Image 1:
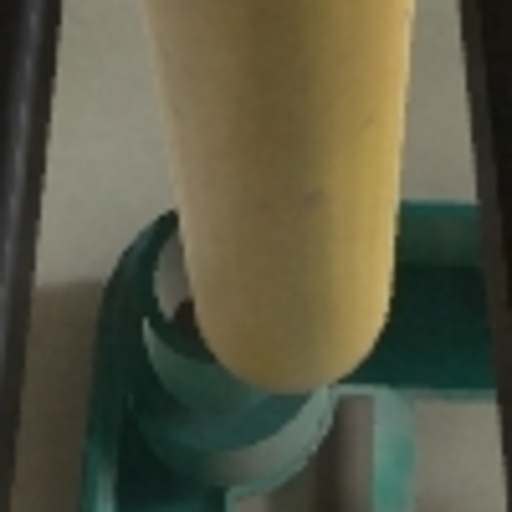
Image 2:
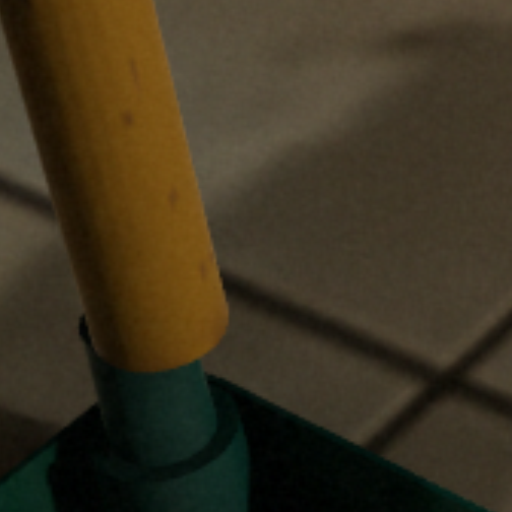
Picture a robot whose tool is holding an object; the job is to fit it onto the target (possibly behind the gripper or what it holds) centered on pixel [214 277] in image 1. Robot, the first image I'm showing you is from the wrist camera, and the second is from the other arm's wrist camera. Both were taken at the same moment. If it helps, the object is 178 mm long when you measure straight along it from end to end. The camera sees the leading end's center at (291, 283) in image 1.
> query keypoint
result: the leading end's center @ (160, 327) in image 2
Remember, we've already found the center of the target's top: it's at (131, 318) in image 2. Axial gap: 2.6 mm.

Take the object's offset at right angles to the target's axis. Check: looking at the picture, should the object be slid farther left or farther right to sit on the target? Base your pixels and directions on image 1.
Farther left
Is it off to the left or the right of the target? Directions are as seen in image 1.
right
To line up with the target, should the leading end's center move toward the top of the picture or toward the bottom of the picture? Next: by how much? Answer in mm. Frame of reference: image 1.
up, 1 mm
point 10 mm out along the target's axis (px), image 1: (210, 250)
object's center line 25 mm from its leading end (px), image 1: (288, 211)
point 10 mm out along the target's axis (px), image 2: (117, 265)
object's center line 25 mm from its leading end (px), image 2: (124, 188)
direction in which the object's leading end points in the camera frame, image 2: [0.07, 0.76, 0.65]
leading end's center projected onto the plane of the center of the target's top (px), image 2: (164, 340)
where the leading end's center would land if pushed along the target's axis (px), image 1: (291, 290)
